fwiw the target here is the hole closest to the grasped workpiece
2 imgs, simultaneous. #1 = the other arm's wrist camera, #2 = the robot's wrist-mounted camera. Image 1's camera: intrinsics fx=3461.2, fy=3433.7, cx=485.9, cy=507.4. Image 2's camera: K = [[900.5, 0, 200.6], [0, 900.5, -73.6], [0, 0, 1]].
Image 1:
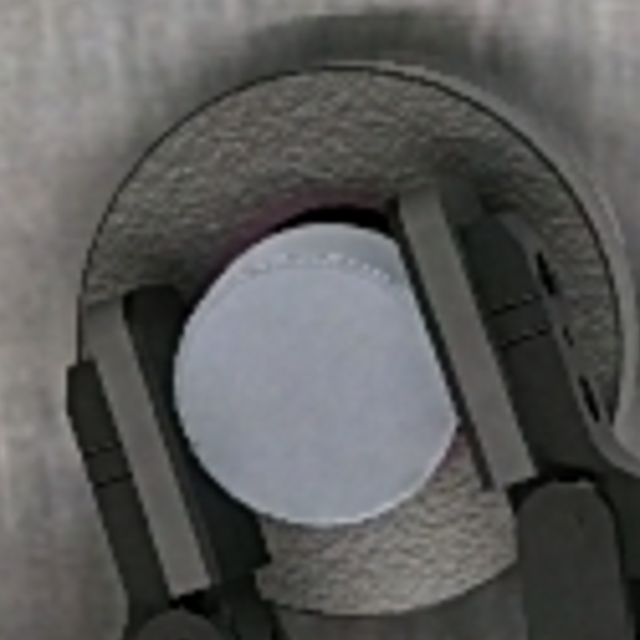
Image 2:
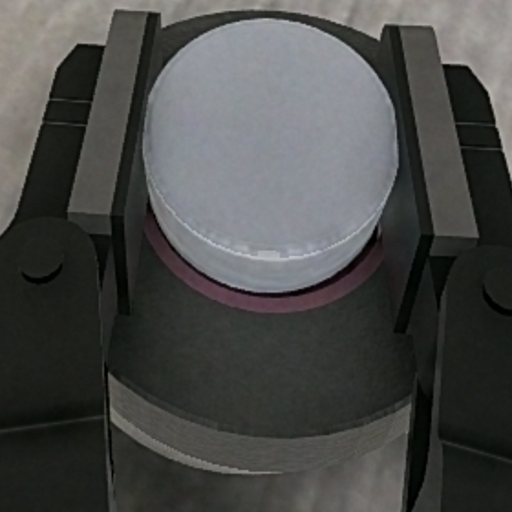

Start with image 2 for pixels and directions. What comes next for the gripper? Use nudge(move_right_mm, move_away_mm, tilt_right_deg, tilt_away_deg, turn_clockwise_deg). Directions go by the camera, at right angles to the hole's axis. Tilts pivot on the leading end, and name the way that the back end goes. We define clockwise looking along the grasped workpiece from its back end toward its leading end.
nudge(0.5, 0.6, -1, 10, 0)
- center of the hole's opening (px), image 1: (344, 346)
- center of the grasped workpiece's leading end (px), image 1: (336, 355)
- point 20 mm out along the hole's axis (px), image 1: (306, 366)
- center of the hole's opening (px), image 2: (267, 181)
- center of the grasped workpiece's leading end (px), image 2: (264, 173)
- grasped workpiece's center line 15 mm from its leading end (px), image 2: (270, 130)
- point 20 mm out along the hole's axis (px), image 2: (275, 101)
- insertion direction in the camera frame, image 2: [-0.01, 0.73, 0.68]
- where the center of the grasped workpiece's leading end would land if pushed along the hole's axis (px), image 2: (263, 184)
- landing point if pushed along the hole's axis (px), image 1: (342, 352)
